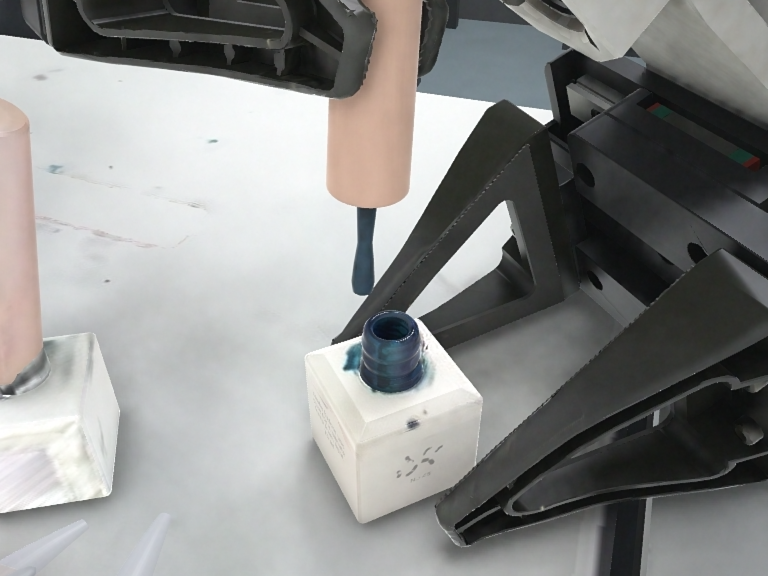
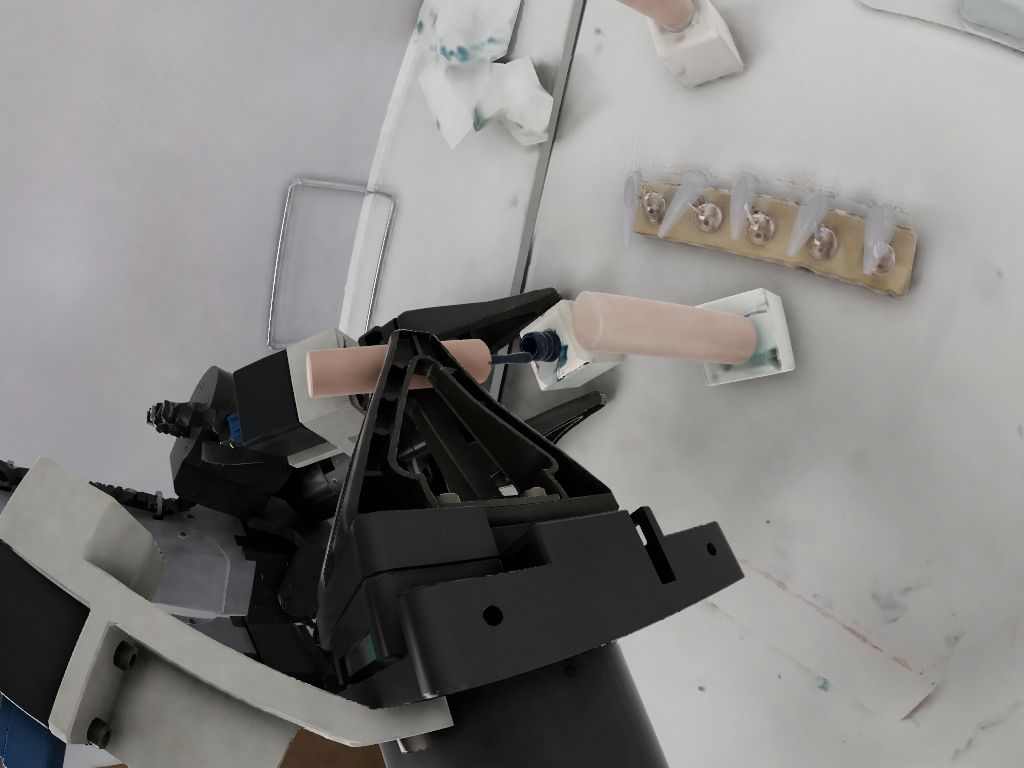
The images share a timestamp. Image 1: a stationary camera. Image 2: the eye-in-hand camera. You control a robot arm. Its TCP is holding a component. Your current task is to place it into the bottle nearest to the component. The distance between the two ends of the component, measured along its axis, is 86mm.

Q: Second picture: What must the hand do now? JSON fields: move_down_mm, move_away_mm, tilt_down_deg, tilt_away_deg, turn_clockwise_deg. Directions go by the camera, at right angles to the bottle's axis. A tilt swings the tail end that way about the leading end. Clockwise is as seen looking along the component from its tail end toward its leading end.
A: {"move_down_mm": -4.4, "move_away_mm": 5.9, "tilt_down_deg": -1, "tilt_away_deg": -4, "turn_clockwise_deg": 0}

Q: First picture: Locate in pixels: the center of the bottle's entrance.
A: (391, 326)

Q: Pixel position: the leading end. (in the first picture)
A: (362, 293)

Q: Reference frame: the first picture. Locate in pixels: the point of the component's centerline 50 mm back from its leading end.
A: (374, 54)

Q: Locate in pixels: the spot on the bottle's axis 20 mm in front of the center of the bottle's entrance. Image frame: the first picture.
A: (391, 246)

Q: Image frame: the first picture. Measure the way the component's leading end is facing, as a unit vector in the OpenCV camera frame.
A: [-0.06, 0.80, 0.60]

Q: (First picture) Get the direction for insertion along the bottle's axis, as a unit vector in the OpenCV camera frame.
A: [0.00, 0.78, 0.62]

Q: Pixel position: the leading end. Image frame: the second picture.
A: (530, 357)

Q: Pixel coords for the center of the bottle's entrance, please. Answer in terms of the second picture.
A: (528, 346)

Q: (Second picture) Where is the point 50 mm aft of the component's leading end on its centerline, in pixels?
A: (415, 365)

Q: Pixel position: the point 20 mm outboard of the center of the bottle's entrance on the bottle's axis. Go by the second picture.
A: (491, 347)

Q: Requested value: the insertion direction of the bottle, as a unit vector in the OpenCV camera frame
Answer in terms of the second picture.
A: [0.72, -0.07, 0.69]

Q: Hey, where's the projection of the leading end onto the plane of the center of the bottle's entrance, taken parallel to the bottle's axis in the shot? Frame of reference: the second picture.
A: (539, 357)

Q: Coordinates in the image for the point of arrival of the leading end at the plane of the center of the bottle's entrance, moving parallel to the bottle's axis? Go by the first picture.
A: (362, 312)

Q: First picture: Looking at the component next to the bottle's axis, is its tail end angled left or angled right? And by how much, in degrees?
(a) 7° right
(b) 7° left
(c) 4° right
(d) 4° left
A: c

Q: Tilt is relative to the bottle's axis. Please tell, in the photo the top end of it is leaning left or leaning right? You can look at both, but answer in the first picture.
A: right
